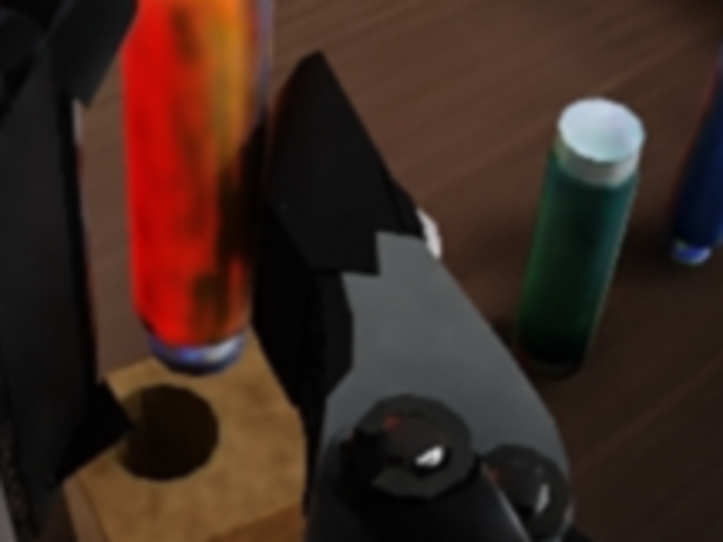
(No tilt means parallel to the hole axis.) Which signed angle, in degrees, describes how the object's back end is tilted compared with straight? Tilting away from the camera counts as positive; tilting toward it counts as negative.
+7°
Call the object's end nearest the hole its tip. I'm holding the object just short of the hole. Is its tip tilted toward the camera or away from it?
Toward the camera.
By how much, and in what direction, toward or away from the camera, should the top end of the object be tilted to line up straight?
7° toward the camera
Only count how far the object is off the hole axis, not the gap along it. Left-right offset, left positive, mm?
-5 mm
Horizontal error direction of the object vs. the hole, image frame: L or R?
R
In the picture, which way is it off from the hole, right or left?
right
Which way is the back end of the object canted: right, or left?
It's canted right.
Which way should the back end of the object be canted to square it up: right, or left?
It should be canted left.
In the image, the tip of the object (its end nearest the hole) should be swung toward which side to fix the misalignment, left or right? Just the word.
right
